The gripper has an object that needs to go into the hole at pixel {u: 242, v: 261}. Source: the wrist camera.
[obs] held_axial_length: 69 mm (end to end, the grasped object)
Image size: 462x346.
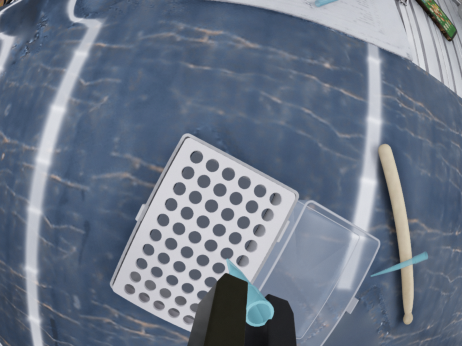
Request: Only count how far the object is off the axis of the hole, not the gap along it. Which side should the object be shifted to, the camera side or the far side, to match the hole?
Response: The far side, 4 mm.
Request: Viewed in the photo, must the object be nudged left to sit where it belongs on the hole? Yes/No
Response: No
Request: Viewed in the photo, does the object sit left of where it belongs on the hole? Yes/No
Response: Yes
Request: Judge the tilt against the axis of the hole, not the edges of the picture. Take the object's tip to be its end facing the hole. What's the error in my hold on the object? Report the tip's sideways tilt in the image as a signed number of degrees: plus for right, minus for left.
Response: -5°
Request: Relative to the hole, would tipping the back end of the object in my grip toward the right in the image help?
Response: No
